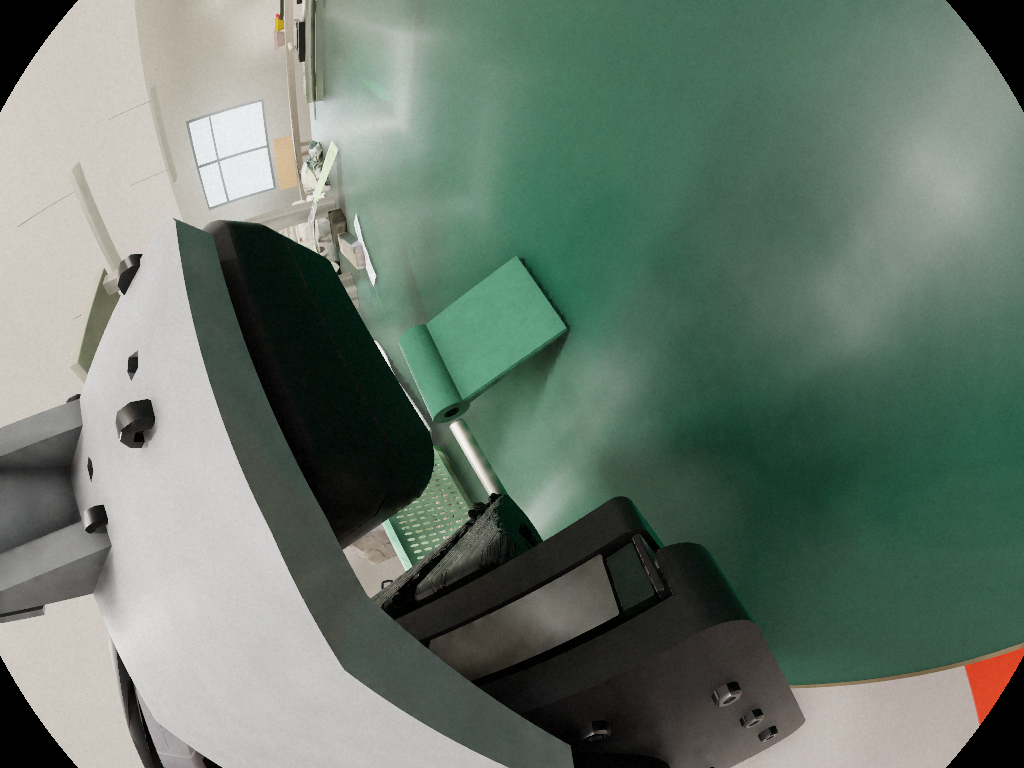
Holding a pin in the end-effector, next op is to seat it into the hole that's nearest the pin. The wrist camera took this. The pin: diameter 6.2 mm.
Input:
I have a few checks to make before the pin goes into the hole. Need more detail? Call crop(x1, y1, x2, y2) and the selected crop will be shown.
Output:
crop(410, 380, 520, 490)
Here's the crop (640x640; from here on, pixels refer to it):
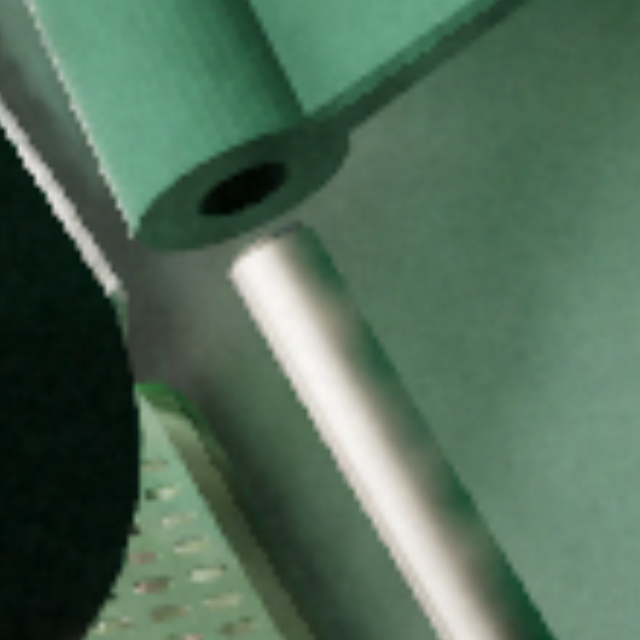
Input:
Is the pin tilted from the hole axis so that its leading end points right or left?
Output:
Left
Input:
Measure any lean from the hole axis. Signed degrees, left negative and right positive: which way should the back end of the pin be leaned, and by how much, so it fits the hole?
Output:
-4°
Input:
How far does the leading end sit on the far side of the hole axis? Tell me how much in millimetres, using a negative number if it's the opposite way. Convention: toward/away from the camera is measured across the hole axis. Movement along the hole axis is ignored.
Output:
-6
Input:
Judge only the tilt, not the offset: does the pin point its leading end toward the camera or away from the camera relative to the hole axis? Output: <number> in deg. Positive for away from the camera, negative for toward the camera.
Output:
-11
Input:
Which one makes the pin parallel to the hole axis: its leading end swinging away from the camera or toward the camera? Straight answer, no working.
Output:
Away
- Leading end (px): (266, 242)
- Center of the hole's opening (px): (244, 190)
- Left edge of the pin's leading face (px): (225, 266)
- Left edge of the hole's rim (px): (198, 212)
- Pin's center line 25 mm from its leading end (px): (462, 578)
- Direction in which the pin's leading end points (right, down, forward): [-0.51, -0.84, 0.16]
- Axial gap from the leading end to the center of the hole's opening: 6 mm
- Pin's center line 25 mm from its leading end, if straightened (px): (437, 584)
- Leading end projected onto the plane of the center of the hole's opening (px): (227, 161)
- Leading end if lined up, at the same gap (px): (282, 268)
